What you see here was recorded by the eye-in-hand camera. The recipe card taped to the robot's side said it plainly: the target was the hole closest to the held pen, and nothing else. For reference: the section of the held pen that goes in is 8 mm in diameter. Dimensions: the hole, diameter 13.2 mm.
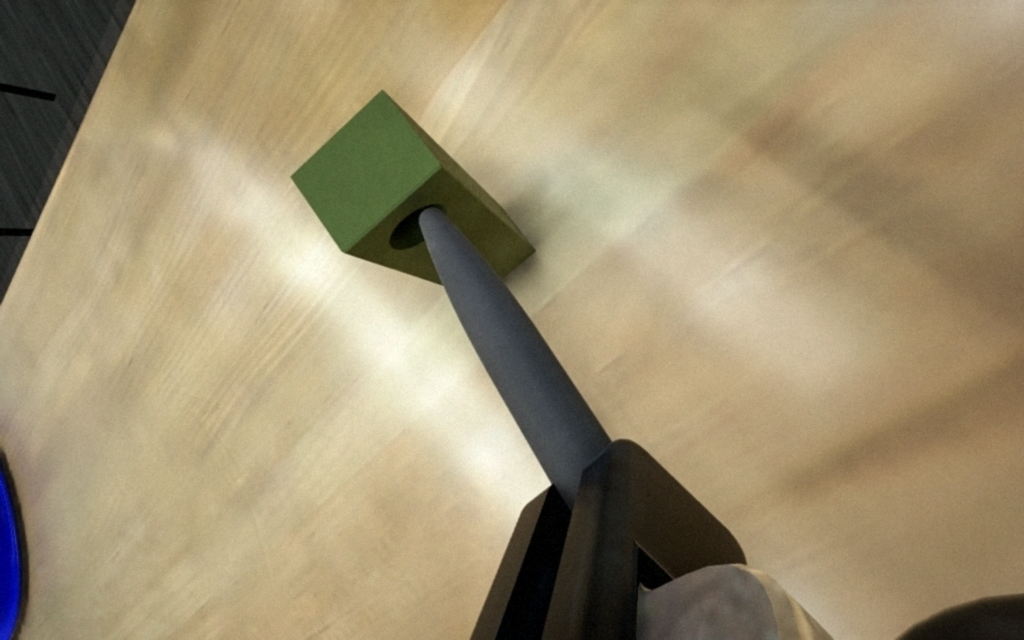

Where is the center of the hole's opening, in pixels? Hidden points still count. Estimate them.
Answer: [418, 227]

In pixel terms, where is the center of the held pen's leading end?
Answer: [428, 214]

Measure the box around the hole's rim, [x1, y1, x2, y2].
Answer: [389, 203, 446, 250]

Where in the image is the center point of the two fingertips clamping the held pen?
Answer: [627, 516]

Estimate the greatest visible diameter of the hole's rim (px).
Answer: 67

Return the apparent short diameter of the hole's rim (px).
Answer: 30

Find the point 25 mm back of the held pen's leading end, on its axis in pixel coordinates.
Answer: [493, 317]

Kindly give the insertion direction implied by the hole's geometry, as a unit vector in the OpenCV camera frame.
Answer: [-0.59, -0.78, 0.21]

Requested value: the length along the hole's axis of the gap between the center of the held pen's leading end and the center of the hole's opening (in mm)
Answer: 2.7

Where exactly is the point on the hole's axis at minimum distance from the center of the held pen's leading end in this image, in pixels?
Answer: [426, 237]

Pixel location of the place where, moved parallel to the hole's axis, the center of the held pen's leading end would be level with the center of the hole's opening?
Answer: [420, 203]

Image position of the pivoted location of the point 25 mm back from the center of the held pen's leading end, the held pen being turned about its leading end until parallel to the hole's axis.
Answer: [509, 323]

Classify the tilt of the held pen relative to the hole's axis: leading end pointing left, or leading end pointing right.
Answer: Right

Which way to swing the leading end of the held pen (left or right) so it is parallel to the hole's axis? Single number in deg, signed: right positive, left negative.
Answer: -3

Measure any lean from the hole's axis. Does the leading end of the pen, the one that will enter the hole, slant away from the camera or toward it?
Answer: away

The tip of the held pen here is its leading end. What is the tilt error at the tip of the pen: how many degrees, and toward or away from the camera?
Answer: 16° away from the camera

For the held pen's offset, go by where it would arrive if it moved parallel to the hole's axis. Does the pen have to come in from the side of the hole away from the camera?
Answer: No

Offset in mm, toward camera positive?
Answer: 7.4 mm

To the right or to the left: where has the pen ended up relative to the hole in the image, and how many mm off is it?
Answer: To the right, 2.9 mm

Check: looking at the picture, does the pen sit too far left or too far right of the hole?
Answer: Too far right
